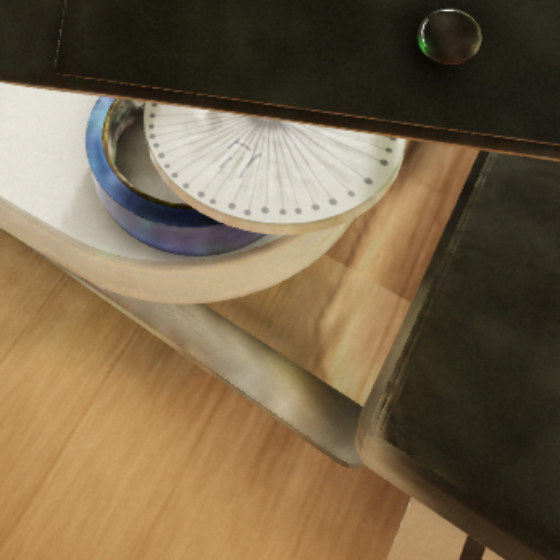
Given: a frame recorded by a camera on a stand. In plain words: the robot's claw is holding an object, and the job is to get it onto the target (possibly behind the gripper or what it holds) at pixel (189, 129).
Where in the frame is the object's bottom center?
[267, 124]
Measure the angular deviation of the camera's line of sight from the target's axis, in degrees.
36
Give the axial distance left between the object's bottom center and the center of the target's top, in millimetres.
13.3
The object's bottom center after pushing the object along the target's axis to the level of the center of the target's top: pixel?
[268, 143]
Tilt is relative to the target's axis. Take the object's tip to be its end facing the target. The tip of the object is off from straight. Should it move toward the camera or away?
away
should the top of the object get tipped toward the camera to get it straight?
yes
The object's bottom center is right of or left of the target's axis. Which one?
right
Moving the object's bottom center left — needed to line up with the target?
yes
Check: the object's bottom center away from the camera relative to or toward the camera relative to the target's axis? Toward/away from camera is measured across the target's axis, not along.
toward
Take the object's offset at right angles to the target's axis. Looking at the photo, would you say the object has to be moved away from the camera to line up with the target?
Yes
